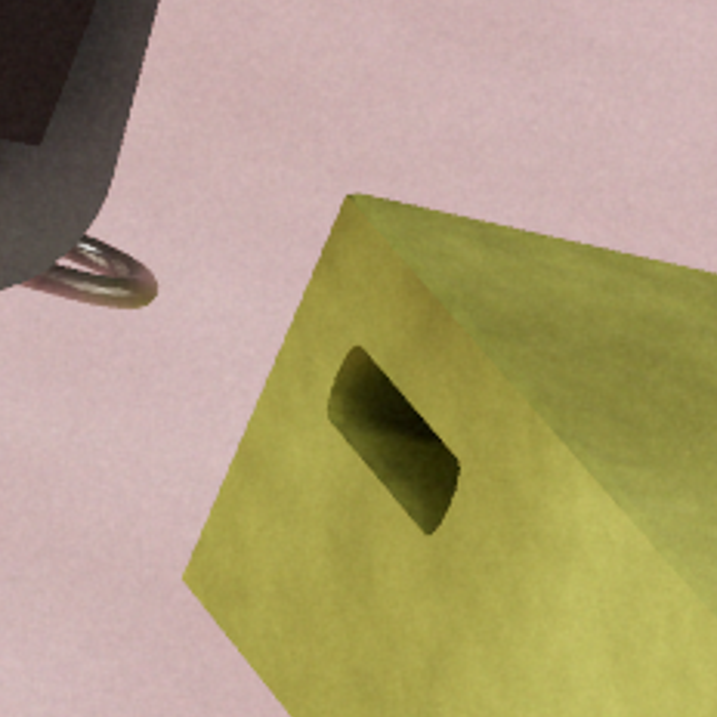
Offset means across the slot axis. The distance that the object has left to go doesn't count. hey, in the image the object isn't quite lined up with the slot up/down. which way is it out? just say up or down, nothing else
up
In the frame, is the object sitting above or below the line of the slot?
Above
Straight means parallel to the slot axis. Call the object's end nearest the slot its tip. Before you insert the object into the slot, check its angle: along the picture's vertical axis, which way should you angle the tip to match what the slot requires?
Up
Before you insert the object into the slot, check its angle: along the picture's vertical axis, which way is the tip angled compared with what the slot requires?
Down
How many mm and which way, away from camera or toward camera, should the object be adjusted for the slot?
1.4 mm toward the camera.
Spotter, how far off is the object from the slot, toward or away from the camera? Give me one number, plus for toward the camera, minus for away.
-1.4 mm
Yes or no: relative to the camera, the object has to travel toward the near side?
Yes
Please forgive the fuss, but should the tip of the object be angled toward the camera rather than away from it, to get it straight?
No
